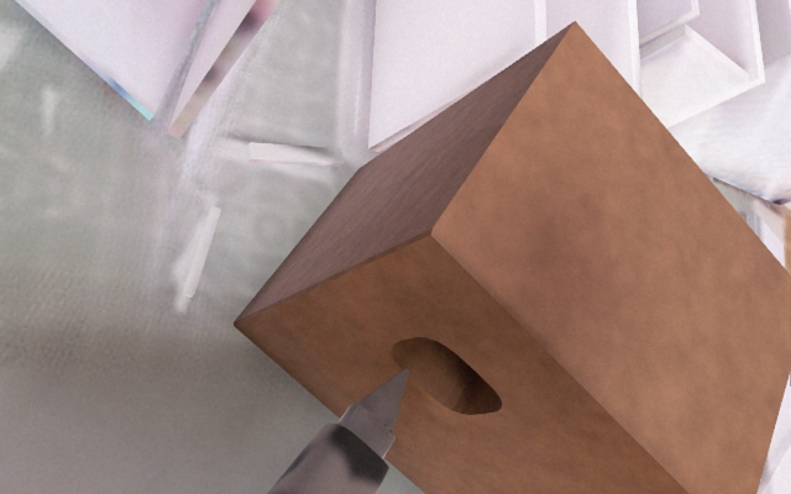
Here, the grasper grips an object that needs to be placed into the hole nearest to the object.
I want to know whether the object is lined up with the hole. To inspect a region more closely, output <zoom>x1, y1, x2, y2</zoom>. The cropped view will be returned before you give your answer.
<zoom>280, 210, 550, 480</zoom>
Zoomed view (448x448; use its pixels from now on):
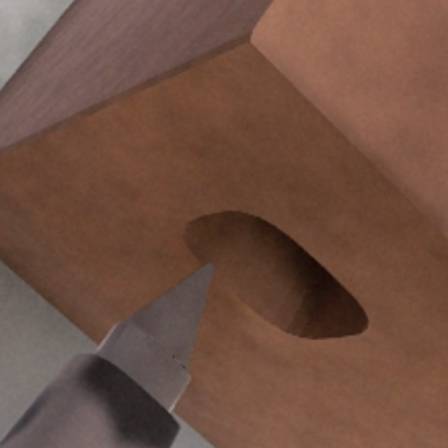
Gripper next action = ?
Move the object 0.6 cm right and 0.3 cm toward the camera. Then guide it straight in.
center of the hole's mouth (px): (272, 277)
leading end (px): (210, 264)
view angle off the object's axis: 66°
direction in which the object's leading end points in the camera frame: [0.52, -0.68, 0.51]
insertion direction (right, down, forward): [0.49, -0.69, 0.53]
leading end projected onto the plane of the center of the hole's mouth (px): (216, 255)
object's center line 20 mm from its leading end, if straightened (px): (106, 430)
